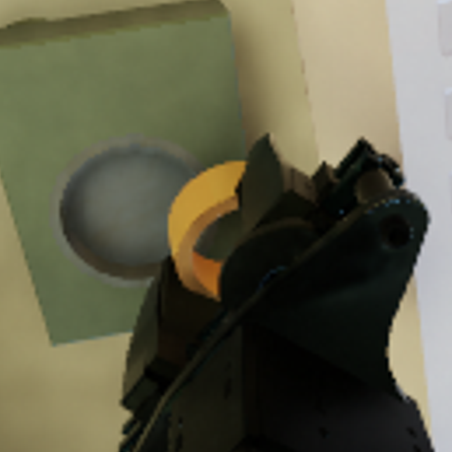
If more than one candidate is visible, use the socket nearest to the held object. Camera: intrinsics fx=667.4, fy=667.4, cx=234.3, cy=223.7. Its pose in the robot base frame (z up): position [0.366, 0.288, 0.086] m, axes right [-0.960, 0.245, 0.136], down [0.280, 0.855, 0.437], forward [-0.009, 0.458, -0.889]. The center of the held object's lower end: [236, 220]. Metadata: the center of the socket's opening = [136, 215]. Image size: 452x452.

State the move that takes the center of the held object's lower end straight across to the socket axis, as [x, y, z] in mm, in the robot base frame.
[28.6, -5.9, 0.0]
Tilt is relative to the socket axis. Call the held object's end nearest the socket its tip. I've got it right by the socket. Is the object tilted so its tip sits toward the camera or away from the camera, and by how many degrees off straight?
Tip toward the camera, 12°
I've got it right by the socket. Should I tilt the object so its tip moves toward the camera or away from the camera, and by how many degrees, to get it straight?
Tip away from the camera, 12°
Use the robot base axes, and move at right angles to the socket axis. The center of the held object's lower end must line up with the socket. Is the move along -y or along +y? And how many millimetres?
-y, 6 mm
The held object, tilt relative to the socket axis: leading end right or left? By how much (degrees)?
left, 4°
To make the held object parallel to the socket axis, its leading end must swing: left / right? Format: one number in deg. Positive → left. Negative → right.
-4
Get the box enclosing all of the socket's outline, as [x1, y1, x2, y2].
[59, 145, 209, 279]
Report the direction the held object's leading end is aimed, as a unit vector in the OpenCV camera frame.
[-0.22, -0.59, 0.77]
